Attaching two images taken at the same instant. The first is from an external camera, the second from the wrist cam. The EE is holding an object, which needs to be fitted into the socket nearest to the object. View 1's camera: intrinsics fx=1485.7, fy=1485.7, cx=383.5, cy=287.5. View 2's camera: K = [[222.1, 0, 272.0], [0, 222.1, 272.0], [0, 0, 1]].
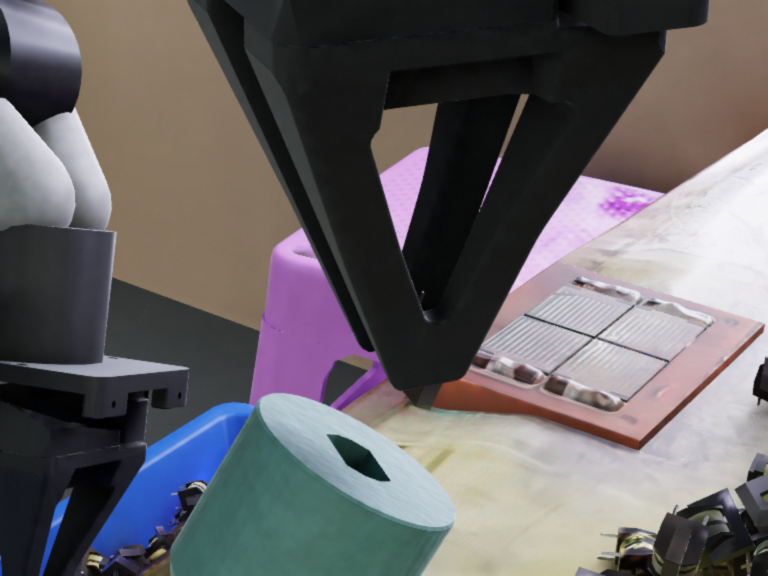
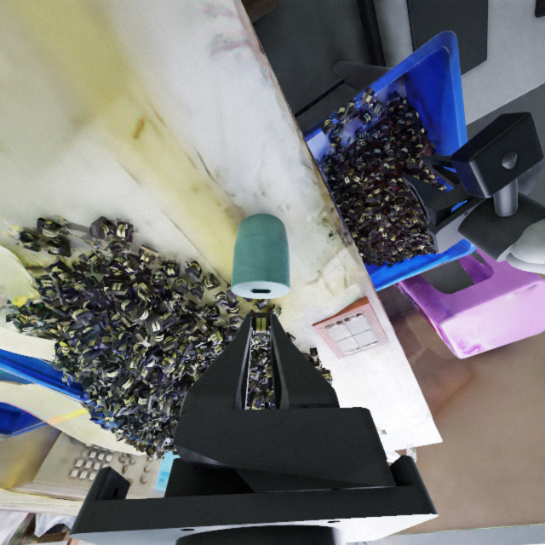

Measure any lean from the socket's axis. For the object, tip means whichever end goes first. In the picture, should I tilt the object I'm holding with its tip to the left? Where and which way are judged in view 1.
Yes
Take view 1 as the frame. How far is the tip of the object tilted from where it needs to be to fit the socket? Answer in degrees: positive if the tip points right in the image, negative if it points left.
+7°
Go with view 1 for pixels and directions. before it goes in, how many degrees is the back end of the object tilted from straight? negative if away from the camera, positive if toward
+4°
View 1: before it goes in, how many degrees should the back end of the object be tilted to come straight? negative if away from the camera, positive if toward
-4°
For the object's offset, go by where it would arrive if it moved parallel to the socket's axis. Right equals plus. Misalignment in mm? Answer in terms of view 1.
1.1 mm
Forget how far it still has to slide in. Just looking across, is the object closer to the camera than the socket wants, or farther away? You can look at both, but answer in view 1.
farther away
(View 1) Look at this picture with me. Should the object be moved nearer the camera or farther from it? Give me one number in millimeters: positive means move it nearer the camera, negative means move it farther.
+1.7 mm
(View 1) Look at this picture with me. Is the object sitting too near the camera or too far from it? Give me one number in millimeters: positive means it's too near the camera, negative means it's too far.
-1.7 mm
